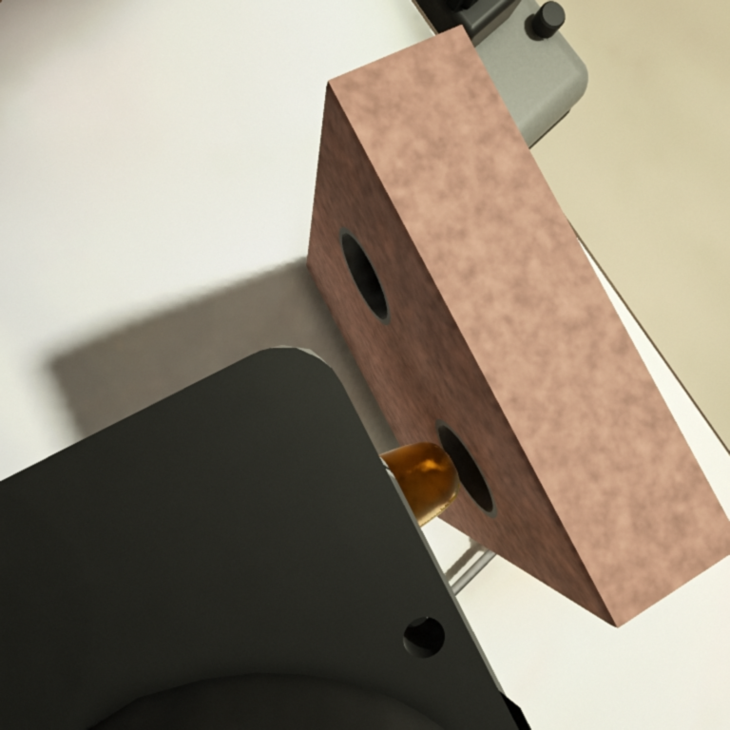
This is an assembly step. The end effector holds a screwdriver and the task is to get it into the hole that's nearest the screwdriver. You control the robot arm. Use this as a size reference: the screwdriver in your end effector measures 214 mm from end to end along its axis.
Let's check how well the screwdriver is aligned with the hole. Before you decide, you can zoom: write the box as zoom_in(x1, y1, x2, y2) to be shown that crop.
zoom_in(370, 370, 550, 550)
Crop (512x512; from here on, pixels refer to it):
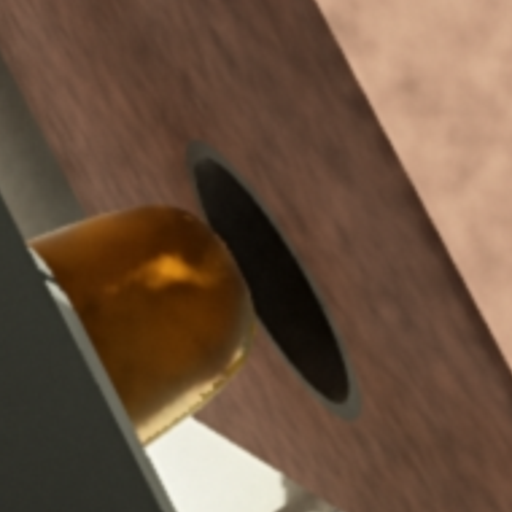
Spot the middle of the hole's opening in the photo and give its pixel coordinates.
[268, 278]
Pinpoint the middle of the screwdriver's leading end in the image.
[231, 265]
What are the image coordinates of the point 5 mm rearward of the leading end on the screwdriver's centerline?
[186, 289]
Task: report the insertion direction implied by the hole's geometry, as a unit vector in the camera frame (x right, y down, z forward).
[0.88, -0.45, 0.17]
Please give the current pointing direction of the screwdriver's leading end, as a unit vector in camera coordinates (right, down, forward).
[0.88, -0.44, 0.14]
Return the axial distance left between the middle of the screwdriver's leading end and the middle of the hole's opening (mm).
0.8
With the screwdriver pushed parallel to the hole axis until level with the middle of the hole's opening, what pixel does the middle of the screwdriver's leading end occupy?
[237, 262]
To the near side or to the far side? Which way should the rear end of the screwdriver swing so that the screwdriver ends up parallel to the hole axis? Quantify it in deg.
1° to the near side
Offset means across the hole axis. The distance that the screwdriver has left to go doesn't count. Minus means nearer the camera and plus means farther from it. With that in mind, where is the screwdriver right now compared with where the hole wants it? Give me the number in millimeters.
+7.6 mm
